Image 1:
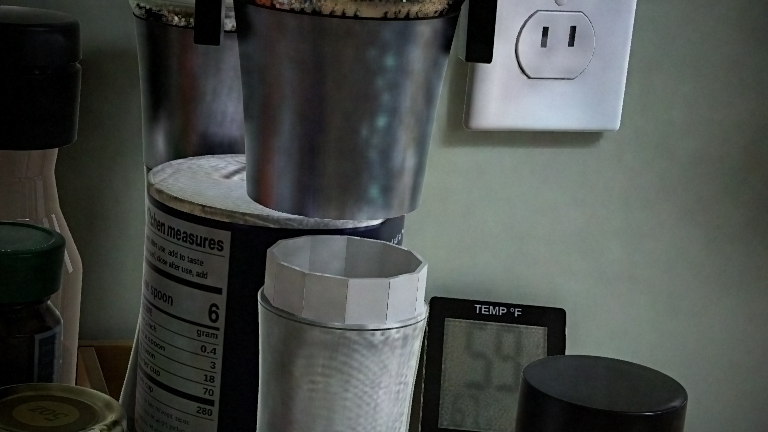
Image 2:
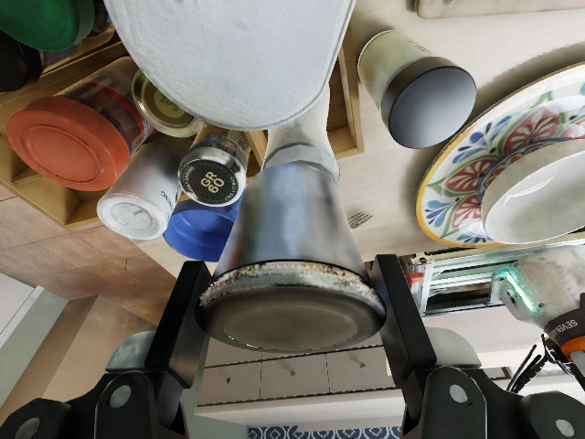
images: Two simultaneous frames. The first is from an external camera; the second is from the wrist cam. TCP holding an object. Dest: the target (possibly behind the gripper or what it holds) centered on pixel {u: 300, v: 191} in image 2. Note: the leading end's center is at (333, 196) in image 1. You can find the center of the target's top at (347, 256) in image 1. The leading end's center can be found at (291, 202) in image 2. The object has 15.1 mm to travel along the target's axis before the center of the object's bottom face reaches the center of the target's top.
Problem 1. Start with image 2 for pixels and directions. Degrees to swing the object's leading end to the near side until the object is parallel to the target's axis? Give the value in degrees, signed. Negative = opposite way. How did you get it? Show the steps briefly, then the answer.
If it were straight, the object would be seen about 42° from end-on
It's seen about 44° from end-on
Its rear end leans 44 - 42 = 2° to the far side, so its leading end points to the near side
Answer: -2
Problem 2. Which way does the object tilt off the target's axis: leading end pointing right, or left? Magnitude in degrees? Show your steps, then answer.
Leading end at (291, 202)
50 mm back along its center line: (290, 295)
If it were straight, that would be at (293, 293)
The difference has a component of 2.6 px left
At about 2.68 px/mm, that's 2.6 / 2.68 = 1.0 mm
Its rear end leans asin(1.0 / 50) = 1° that way, so its leading end points right
Answer: right, 1 degree
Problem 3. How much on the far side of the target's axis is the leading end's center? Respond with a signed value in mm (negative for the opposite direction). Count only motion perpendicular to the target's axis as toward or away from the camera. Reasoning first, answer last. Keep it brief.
Image 2: leading end at (291, 202), target at (300, 191)
Image 1: leading end at (333, 196), target at (347, 256)
Let g be the gap along the axis, d the offset away from image 2's camera, and s the offset to the right in image 2
s ≈ -5.1 mm
In image 2 it looks 5.3 mm out along the axis: 0.64 g + 0.77 d + 0.02 s = 5.3
In image 1 it looks 16.1 mm out along the axis: 0.96 g - 0.27 d + 0.01 s = 16.1
Solving: g = 15.2 mm, d = -5.6 mm
Answer: -5.6
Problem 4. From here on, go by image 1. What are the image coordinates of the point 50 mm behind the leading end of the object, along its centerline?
(345, 15)
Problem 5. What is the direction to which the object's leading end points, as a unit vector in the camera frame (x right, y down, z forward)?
[-0.07, 0.96, 0.27]
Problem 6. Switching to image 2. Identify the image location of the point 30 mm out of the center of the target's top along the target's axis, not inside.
(302, 231)
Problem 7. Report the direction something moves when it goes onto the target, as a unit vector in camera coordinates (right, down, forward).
[-0.02, -0.72, 0.69]
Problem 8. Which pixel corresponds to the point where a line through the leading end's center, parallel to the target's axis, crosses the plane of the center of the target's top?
(291, 183)
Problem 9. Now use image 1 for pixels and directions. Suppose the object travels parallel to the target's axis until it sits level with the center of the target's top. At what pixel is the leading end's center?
(329, 249)
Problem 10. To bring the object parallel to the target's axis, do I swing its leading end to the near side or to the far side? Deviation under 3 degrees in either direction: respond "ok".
ok
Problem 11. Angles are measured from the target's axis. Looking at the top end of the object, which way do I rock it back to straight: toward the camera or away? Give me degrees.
Away from the camera, 2°
